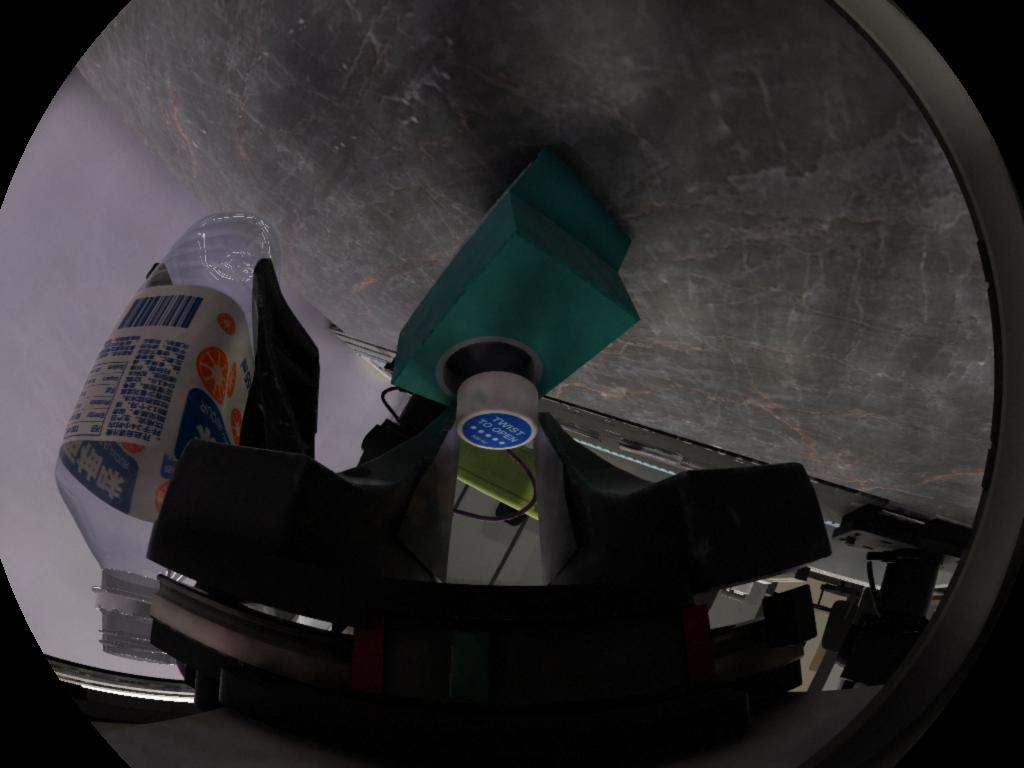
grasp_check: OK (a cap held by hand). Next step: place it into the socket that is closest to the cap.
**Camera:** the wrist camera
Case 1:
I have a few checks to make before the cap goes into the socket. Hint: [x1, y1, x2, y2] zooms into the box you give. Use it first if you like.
[400, 300, 590, 490]
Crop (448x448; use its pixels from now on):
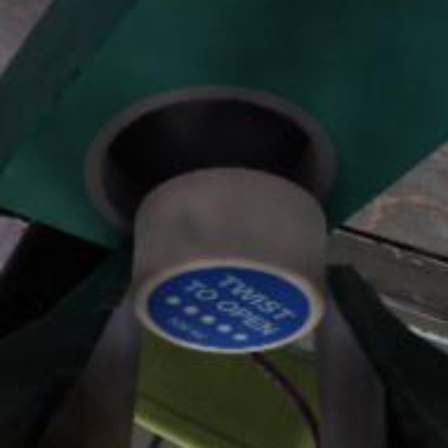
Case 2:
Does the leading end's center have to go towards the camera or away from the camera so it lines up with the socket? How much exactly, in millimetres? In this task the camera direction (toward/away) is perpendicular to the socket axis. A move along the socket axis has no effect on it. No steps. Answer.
10.9 mm towards
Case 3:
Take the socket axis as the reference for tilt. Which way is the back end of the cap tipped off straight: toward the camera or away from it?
The back end is tipped away from the camera.
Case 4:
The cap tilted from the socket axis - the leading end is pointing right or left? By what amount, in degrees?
4 deg right
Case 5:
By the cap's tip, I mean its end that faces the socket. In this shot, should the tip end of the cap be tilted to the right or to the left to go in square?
It should be tilted to the left.
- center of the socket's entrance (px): (210, 177)
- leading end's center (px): (230, 227)
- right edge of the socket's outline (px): (319, 171)
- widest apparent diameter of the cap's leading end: 190 px
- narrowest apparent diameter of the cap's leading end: 110 px
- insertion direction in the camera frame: [-0.08, -0.77, 0.63]
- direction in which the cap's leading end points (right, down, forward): [0.00, -0.80, 0.60]
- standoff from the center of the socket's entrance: 1.5 mm
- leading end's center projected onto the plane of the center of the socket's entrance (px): (230, 220)
